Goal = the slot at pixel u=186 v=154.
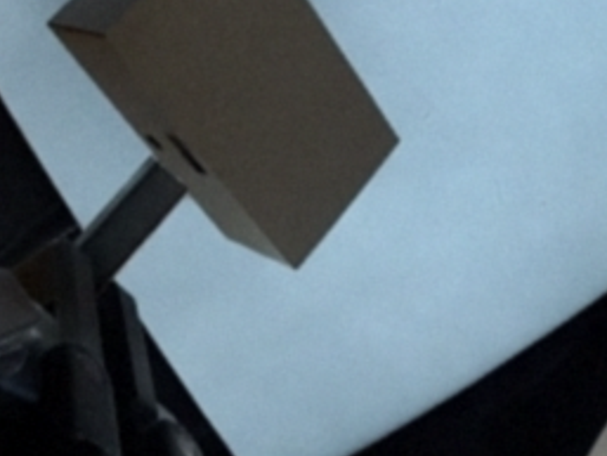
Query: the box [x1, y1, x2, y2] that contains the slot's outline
[162, 131, 210, 176]

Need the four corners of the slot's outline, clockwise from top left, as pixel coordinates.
(162, 131), (176, 136), (210, 176), (195, 170)

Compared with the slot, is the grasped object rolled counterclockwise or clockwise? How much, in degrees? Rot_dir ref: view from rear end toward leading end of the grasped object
32° counterclockwise

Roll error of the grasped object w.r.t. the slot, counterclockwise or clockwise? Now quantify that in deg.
32° counterclockwise

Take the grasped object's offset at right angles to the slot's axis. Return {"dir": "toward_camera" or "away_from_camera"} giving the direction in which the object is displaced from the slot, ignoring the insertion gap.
{"dir": "toward_camera"}

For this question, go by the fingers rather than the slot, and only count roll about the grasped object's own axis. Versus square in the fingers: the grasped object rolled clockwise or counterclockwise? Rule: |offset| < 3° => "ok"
Counterclockwise

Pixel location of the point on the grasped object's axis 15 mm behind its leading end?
(123, 226)

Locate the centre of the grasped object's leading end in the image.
(171, 171)
